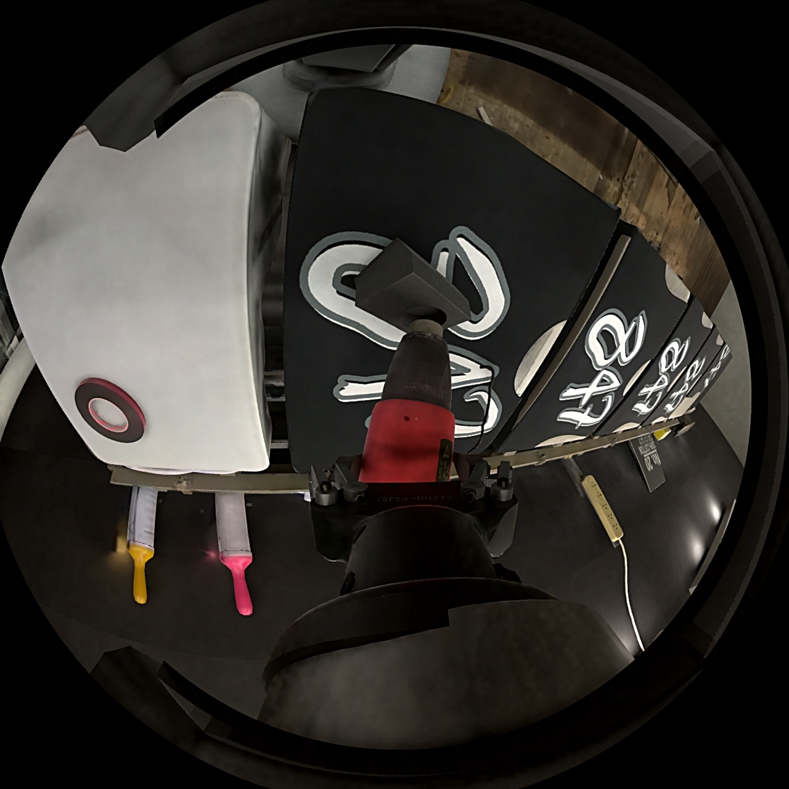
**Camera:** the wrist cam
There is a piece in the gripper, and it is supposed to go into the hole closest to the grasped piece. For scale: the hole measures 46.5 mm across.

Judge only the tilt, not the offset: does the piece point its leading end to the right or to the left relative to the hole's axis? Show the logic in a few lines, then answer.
Leading end at (426, 327)
50 mm back along its center line: (419, 376)
If it were straight, that would be at (429, 376)
The difference has a component of 9.3 px to the left
At about 1.13 px/mm, that's 9.3 / 1.13 = 8.2 mm
Its tail end leans asin(8.2 / 50) = 9° that way, so its leading end points to the right
So: right
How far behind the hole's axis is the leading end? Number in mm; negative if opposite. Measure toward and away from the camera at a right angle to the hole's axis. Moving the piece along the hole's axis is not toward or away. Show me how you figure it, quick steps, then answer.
Leading end at (426, 327), hole at (423, 319)
Gap along the axis ≈ 15.9 mm
Pushed straight in, it lands at (425, 313)
Its miss has a component of 5.2 px toward the viewer
Scale that way ≈ 0.53 px/mm
Offset = 5.2 / 0.53 = 9.8 mm
So: -9.8
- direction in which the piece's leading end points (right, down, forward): [0.16, -0.95, 0.27]
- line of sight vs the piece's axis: 60 degrees
